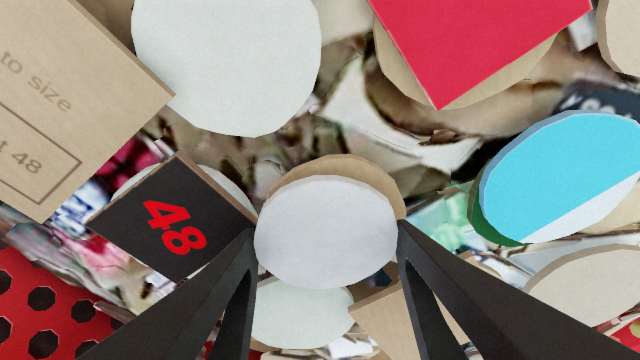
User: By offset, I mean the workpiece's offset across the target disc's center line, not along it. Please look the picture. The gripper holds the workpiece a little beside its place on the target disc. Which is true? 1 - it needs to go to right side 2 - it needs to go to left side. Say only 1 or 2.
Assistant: 1
